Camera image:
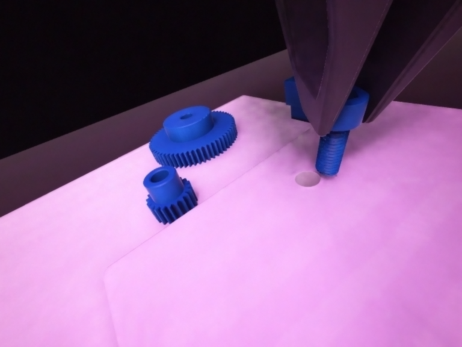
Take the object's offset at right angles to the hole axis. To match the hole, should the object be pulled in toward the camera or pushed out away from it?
Pulled in

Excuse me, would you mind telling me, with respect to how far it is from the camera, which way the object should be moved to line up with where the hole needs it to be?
Nearer the camera

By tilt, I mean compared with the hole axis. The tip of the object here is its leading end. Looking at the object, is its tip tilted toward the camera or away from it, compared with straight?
away

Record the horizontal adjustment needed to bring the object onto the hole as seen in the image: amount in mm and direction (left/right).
6.6 mm left

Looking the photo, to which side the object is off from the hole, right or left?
Right

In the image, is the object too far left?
No

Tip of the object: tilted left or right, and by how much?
Left by 6°
